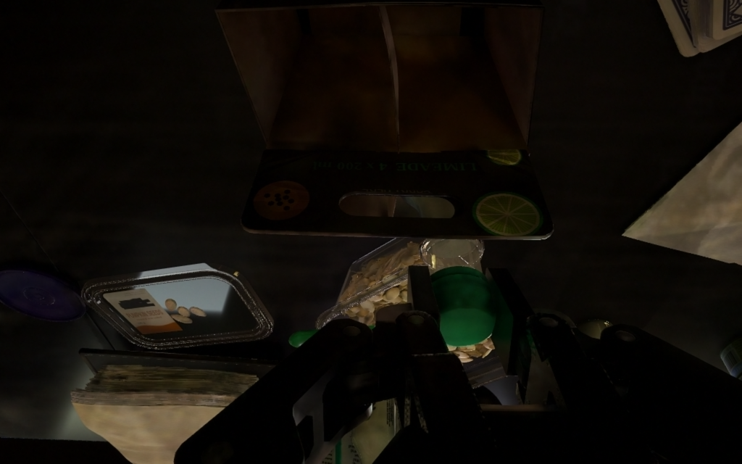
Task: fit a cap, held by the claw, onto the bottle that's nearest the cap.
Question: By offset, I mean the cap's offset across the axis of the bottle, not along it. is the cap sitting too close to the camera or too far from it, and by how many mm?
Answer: too close to the camera, 2 mm
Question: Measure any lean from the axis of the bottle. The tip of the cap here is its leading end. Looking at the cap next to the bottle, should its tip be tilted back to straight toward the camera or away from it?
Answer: Its tip should be tilted back toward the camera.
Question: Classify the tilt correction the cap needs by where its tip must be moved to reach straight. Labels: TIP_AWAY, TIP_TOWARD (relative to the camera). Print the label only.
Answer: TIP_TOWARD
